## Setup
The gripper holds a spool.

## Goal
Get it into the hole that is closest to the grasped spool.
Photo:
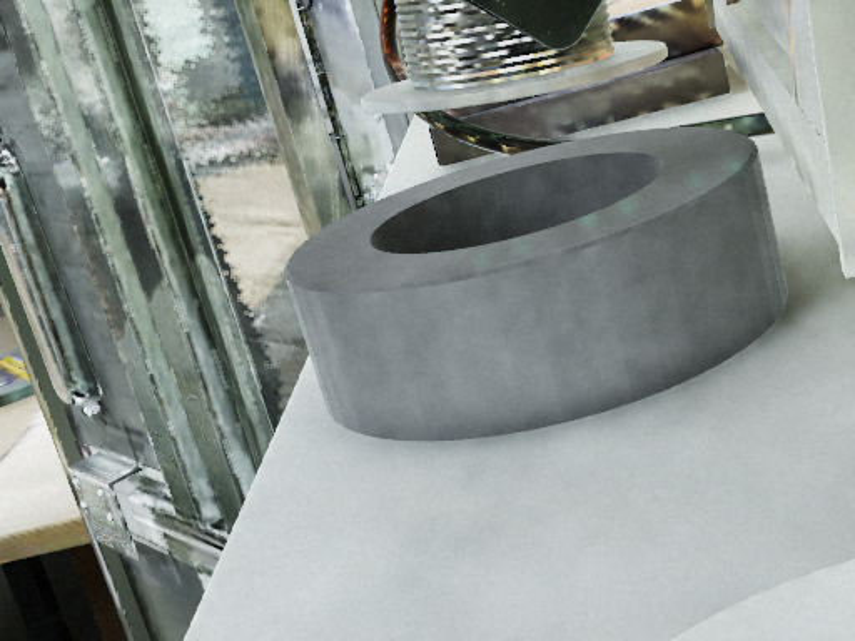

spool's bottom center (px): [513, 81]
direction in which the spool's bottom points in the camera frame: [0.18, 0.95, 0.25]
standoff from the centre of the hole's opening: 20.1 mm
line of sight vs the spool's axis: 84°
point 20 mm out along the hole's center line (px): [484, 88]
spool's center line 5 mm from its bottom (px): [508, 51]
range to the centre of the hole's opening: 24.9 cm
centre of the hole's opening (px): [514, 200]
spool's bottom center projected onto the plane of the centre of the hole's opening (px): [543, 196]
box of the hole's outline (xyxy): [370, 152, 662, 253]
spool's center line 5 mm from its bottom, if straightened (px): [506, 52]
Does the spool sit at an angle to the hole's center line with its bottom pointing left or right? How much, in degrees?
5° left
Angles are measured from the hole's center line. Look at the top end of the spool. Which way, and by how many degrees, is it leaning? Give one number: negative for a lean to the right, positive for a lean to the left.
-5°
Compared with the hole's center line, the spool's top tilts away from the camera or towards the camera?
away
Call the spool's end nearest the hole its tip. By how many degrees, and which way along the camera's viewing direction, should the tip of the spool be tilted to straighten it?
2° away from the camera
